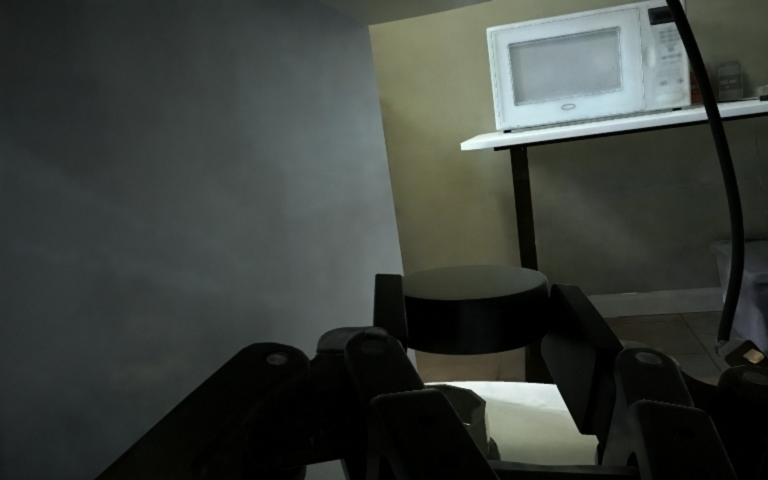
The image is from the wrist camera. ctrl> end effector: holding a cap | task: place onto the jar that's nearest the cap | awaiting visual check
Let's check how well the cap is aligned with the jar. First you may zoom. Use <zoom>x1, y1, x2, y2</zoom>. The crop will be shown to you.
<zoom>290, 60, 710, 480</zoom>
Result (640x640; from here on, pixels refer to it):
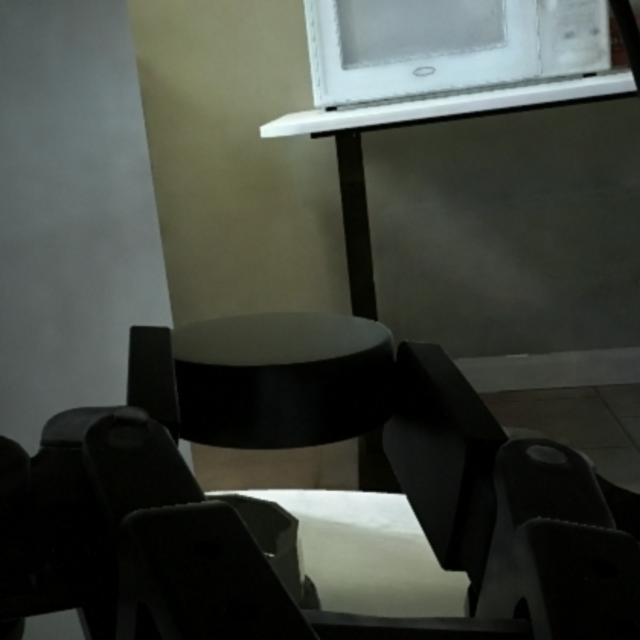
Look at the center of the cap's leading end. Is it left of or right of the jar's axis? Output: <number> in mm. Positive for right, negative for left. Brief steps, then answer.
Bottom at (272, 411), jar at (199, 535)
Gap along the axis ≈ 23.3 mm
Pushed straight on, it lands at (286, 528)
Its miss has a component of 88.0 px right
Scale that way ≈ 5.26 px/mm
Offset = 88.0 / 5.26 = 16.7 mm
Answer: 16.7
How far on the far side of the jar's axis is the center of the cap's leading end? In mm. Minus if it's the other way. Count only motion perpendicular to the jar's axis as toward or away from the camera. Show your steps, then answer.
Bottom at (272, 411), jar at (199, 535)
Gap along the axis ≈ 23.3 mm
Pushed straight on, it lands at (286, 528)
Its miss has a component of 1.8 px closer to the camera
Scale that way ≈ 2.34 px/mm
Offset = 1.8 / 2.34 = 0.8 mm
Answer: -0.8
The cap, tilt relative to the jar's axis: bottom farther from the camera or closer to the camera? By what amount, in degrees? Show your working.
If it were straight, the cap would be seen about 71° from end-on
It's seen about 73° from end-on
Its top leans 73 - 71 = 2° farther from the camera, so its bottom points closer to the camera
Answer: 2° closer
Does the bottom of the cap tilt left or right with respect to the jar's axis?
left
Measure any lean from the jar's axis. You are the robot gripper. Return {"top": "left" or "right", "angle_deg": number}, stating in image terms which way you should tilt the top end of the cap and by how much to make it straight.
{"top": "left", "angle_deg": 3}
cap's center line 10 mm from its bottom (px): (269, 358)
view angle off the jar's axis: 65°
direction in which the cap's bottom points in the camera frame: [0.08, 0.98, 0.15]
